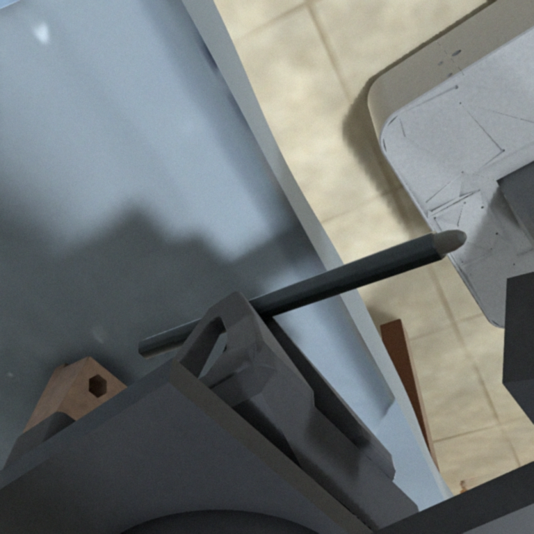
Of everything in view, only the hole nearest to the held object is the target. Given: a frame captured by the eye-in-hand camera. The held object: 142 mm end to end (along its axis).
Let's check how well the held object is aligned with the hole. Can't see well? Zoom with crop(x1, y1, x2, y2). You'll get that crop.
crop(30, 260, 210, 440)
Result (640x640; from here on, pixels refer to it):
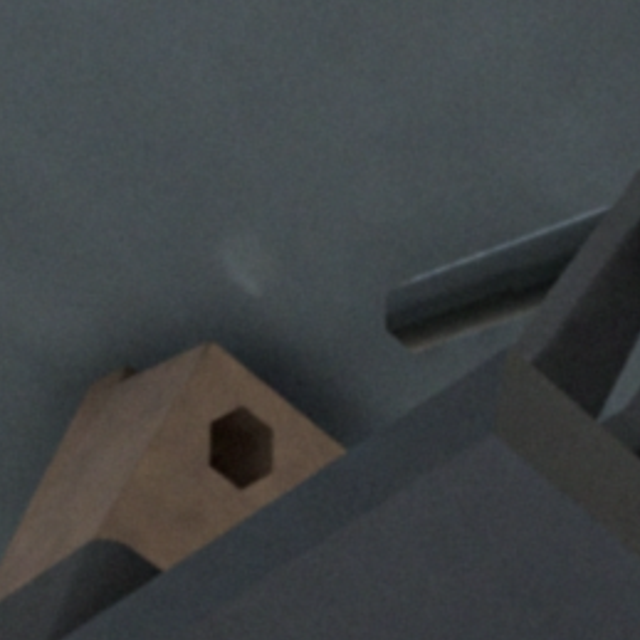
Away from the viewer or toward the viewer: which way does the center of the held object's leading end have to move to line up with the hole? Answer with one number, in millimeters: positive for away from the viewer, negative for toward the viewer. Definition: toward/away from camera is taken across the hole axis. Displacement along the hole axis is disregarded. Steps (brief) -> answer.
Leading end at (410, 316), hole at (241, 447)
Gap along the axis ≈ 42.4 mm
Pushed straight in, it lands at (202, 407)
Its miss has a component of 21.9 px toward the viewer
Scale that way ≈ 6.5 px/mm
Offset = 21.9 / 6.5 = 3.4 mm
So: 3.4
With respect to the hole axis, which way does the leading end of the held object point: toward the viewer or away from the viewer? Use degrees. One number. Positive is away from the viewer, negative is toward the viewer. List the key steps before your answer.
Leading end at (410, 316)
20 mm back along its center line: (517, 278)
If it were straight, that would be at (523, 267)
The difference has a component of 9.5 px toward the viewer
At about 6.28 px/mm, that's 9.5 / 6.28 = 1.5 mm
Its back end leans asin(1.5 / 20) = 4° that way, so its leading end points away from the viewer
So: 4
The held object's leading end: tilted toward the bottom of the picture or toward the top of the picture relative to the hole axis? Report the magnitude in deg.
3° up
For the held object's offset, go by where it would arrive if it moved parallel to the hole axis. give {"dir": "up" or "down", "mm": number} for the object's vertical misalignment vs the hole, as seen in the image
{"dir": "up", "mm": 6.8}
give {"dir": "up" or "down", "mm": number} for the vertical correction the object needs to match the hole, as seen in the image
{"dir": "down", "mm": 6.8}
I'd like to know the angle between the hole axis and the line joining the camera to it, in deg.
37
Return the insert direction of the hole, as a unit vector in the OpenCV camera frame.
[-0.76, 0.36, 0.54]
